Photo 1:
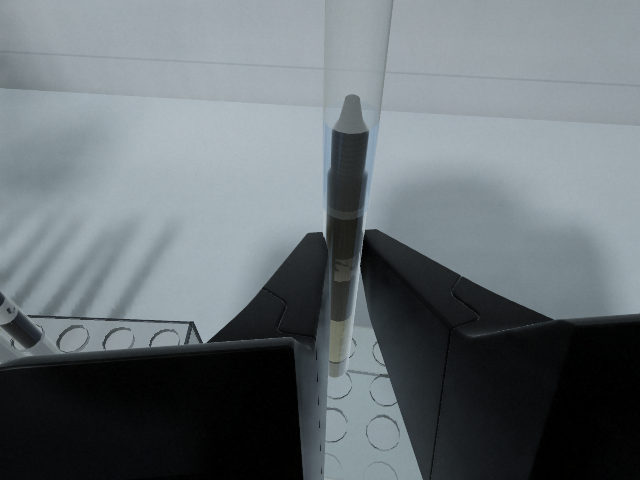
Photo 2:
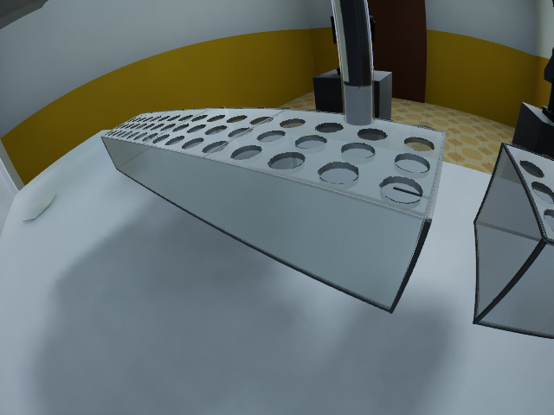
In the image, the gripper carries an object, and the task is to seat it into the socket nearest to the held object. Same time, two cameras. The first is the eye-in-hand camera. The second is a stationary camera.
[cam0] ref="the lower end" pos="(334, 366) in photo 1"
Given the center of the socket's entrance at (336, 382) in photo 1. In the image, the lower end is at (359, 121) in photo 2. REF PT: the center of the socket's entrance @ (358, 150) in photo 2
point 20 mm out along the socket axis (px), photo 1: (337, 360)
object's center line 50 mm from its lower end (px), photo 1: (339, 292)
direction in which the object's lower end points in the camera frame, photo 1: [0.00, 0.63, 0.78]
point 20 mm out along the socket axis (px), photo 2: (357, 92)
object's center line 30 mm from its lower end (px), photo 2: (352, 22)
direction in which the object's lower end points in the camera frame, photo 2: [0.17, 0.76, 0.63]
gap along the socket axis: 11 mm
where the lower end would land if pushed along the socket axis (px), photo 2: (358, 152)
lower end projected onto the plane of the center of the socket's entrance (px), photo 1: (334, 378)

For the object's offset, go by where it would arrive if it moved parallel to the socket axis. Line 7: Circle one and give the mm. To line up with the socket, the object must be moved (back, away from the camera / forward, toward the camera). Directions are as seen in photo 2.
Back, away from the camera, 2 mm

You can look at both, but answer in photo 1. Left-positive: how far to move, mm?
-1 mm
